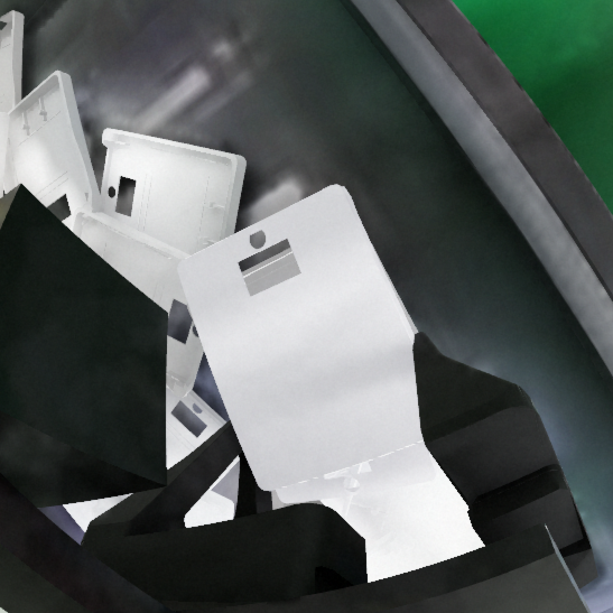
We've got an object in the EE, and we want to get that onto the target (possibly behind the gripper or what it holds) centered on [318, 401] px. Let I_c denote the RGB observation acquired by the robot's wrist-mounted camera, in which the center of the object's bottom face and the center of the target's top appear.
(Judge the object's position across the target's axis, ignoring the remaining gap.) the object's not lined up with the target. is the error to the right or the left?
to the right

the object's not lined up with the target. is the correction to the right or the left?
to the left

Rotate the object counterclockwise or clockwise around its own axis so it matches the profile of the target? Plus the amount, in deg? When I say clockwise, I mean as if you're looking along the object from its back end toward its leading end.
Clockwise, 7.1 degrees

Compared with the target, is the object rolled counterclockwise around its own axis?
Yes

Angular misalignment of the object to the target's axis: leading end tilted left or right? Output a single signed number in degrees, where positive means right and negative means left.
-0.4

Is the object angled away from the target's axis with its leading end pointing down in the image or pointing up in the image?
Down

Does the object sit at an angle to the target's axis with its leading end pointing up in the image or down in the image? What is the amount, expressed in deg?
Down, 11.9 degrees

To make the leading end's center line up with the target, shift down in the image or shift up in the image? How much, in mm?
Down, 27 mm

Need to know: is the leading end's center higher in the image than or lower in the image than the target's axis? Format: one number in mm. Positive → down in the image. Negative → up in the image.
-27
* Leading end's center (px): [308, 342]
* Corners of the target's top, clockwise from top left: [205, 315], [364, 265], [440, 480], [280, 505]
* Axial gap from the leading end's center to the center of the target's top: 13 mm
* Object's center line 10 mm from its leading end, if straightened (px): [298, 350]
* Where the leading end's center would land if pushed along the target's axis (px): [320, 333]
